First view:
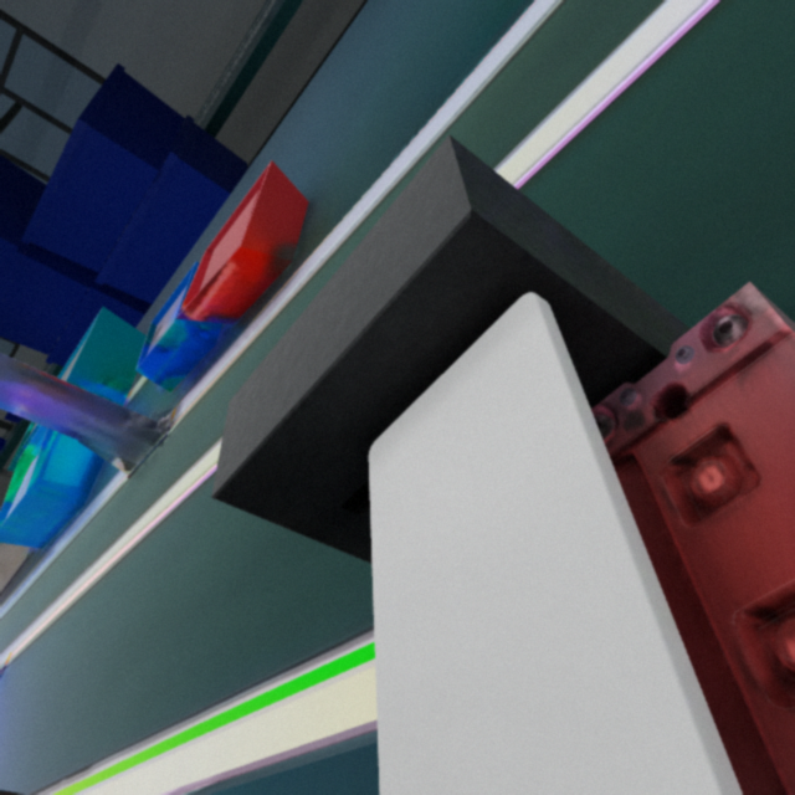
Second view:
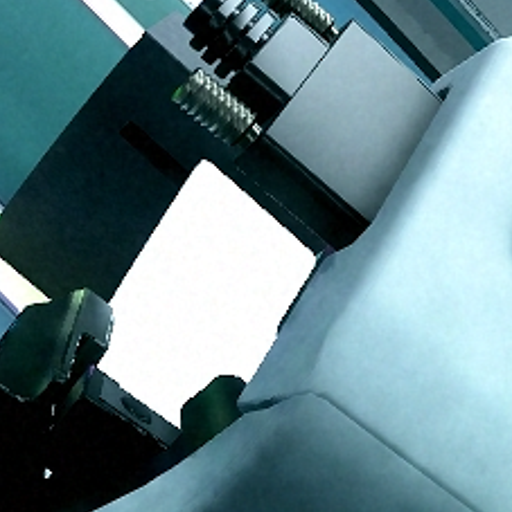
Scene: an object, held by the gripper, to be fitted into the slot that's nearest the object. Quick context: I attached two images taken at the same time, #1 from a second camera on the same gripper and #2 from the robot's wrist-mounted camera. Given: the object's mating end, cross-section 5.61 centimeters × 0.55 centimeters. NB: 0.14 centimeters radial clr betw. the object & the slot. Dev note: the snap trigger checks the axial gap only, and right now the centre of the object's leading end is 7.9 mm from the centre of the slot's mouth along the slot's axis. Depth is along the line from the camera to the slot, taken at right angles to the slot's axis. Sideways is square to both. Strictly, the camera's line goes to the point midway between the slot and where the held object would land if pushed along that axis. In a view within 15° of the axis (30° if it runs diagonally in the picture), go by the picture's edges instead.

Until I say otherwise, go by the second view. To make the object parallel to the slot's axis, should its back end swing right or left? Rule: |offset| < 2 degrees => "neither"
neither
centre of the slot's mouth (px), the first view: (417, 452)
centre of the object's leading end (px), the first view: (450, 378)
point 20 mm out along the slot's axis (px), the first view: (424, 512)
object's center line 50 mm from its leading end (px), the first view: (483, 566)
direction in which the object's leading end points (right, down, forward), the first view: [-0.05, -0.66, 0.75]
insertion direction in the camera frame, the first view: [-0.06, -0.66, 0.75]
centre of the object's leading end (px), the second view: (257, 211)
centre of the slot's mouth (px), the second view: (180, 177)
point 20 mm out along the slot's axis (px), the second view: (165, 199)
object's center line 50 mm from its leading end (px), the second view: (228, 281)
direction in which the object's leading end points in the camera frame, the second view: [0.13, -0.55, 0.83]
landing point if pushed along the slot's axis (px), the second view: (261, 202)
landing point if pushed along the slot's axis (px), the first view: (446, 356)
